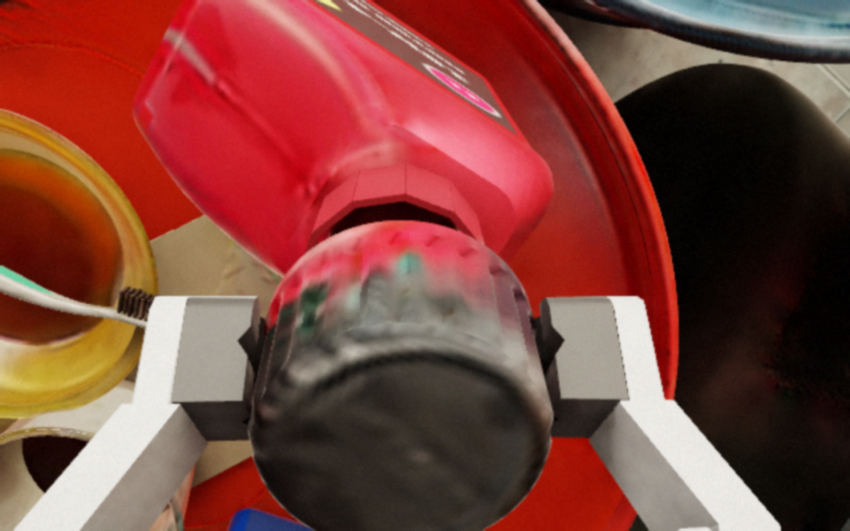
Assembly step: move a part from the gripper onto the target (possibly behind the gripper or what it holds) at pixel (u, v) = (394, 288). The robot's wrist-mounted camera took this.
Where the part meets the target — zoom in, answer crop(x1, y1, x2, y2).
crop(160, 21, 670, 531)
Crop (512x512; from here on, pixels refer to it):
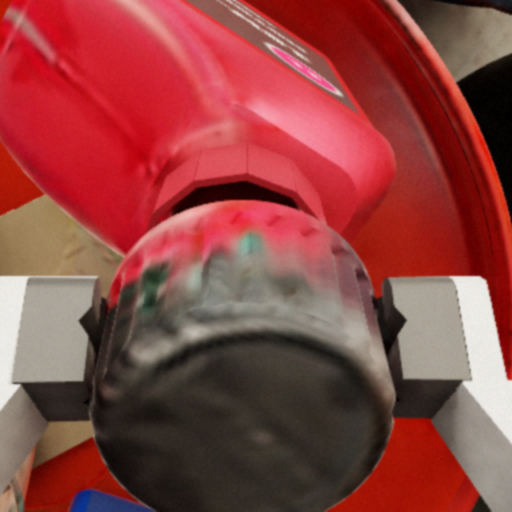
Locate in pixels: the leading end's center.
[242, 321]
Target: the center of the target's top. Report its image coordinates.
[236, 268]
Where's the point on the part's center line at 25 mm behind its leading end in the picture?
[243, 426]
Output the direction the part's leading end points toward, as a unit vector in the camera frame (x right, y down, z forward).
[-0.04, -0.48, 0.88]
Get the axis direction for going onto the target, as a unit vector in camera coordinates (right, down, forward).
[-0.02, -0.38, 0.92]
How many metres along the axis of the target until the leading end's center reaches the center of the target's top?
0.0231 m
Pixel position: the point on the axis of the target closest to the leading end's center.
[233, 325]
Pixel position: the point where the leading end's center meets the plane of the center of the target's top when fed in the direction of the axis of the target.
[243, 265]
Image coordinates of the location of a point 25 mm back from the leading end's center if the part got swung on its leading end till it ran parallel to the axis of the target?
[239, 410]
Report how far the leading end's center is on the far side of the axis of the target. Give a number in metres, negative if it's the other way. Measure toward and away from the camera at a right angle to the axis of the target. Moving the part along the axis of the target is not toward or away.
-0.0007
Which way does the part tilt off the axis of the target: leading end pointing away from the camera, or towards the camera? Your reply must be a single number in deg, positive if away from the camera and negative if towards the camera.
-6
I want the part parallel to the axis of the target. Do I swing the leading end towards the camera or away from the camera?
away
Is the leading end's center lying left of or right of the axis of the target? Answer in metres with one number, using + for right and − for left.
0.0015
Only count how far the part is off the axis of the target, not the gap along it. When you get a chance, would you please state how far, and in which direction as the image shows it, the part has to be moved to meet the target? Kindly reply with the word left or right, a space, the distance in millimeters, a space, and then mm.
left 1.5 mm
